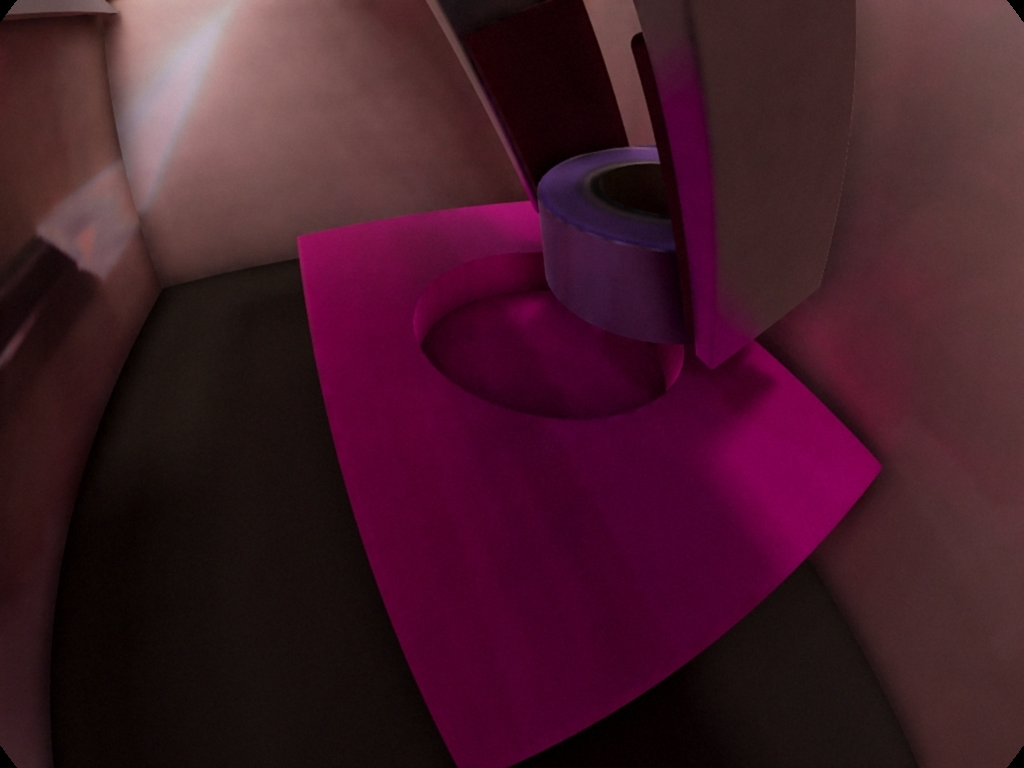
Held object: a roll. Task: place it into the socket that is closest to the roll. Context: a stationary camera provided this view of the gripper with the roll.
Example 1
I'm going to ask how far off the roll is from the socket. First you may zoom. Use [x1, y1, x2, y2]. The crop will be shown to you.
[410, 50, 1020, 660]
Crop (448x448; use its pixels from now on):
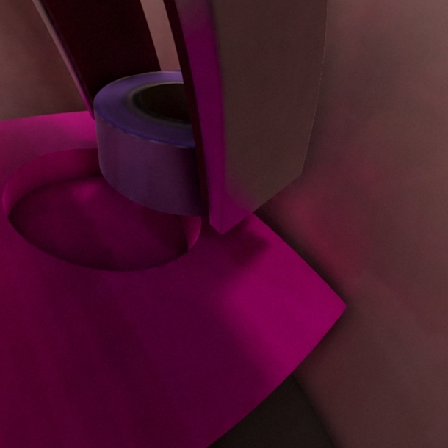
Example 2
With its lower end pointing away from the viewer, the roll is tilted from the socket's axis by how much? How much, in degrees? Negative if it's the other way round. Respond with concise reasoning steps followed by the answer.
If it were straight, the roll would be seen about 66° from end-on
It's seen about 57° from end-on
Its back end leans 66 - 57 = 9° toward the viewer, so its lower end points away from the viewer
Final answer: 9
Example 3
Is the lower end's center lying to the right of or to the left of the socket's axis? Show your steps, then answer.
Lower end at (182, 155), socket at (105, 191)
Gap along the axis ≈ 7.6 mm
Pushed straight in, it lands at (175, 179)
Its miss has a component of 64.2 px to the right
Scale that way ≈ 3.84 px/mm
Offset = 64.2 / 3.84 = 16.7 mm
Final answer: Right
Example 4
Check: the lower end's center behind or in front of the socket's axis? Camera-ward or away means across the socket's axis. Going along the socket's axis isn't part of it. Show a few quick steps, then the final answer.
Lower end at (182, 155), socket at (105, 191)
Gap along the axis ≈ 7.6 mm
Pushed straight in, it lands at (175, 179)
Its miss has a component of 29.1 px away from the viewer
Scale that way ≈ 1.94 px/mm
Offset = 29.1 / 1.94 = 15.0 mm
Final answer: Behind
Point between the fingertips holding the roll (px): (181, 133)
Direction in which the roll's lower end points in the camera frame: [0.13, 0.65, 0.75]
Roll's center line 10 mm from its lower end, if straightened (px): (192, 121)
